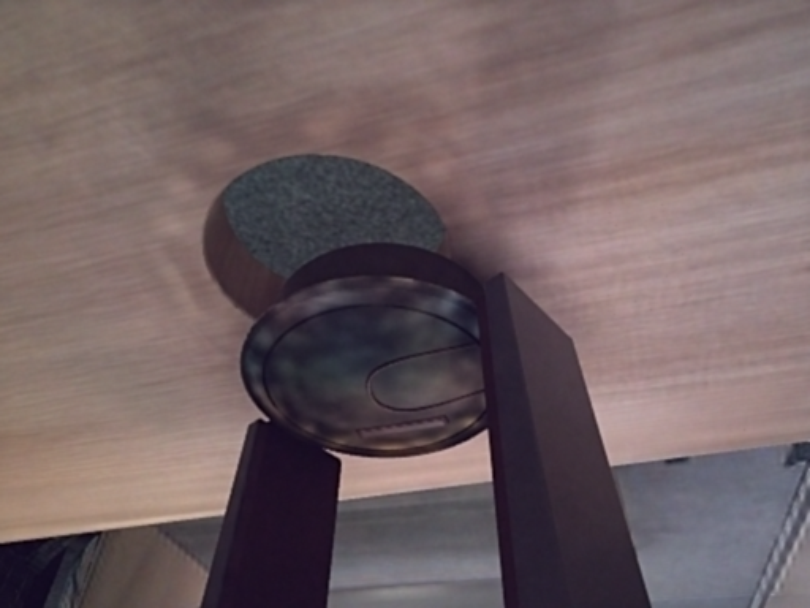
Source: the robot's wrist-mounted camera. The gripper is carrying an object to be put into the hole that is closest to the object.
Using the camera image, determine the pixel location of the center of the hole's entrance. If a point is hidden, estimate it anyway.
(328, 263)

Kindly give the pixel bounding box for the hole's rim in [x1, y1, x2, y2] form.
[204, 155, 451, 344]

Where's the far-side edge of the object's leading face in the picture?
(374, 393)

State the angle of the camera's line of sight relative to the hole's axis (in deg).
42.0

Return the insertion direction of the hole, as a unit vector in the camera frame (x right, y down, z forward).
[0.02, -0.71, 0.71]

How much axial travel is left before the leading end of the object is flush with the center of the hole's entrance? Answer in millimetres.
3.3 mm

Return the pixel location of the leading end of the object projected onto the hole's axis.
(326, 275)

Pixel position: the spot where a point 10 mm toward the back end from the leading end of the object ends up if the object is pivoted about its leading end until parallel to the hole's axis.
(382, 367)

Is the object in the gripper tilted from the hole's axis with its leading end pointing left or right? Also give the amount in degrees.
0.4° left

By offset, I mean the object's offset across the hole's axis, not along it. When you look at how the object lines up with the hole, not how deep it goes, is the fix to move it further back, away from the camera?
No

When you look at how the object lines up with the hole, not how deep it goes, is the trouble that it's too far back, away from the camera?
Yes

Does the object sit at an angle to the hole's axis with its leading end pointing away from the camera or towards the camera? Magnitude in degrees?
0.5° away
